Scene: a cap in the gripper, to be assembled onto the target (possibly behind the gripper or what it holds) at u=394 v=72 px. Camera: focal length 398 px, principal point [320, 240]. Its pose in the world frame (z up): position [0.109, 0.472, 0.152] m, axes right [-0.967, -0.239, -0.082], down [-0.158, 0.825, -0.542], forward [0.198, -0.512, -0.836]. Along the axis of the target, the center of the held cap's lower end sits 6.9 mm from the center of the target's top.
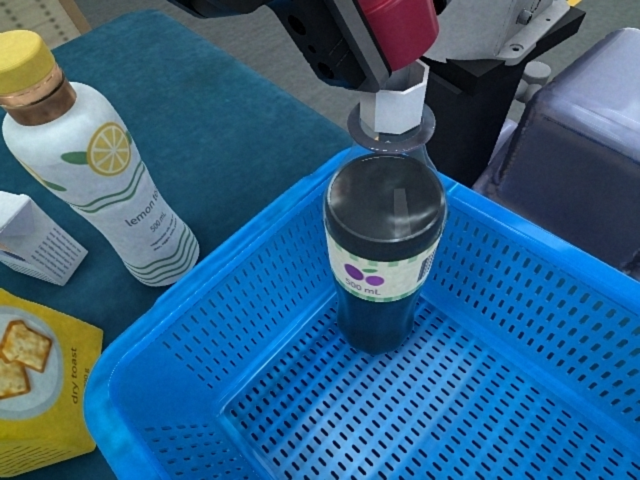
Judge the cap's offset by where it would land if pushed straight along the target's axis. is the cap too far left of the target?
yes
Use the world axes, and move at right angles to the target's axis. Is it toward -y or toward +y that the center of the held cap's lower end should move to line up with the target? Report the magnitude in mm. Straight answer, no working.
5.9 mm +y
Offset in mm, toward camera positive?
-6.0 mm
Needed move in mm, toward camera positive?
6.0 mm
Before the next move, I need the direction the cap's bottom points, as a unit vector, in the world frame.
[-0.38, -0.07, -0.92]
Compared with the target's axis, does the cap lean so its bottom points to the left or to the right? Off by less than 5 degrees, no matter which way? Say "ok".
right
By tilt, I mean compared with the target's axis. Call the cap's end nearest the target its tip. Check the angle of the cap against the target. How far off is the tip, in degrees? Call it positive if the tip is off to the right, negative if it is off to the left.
+22°
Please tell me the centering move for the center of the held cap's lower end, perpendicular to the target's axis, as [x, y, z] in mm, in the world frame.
[-1.2, 5.9, 0.0]
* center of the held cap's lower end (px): [395, 43]
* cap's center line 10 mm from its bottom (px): [385, 17]
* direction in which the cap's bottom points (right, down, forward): [0.46, 0.50, 0.73]
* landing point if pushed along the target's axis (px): [393, 62]
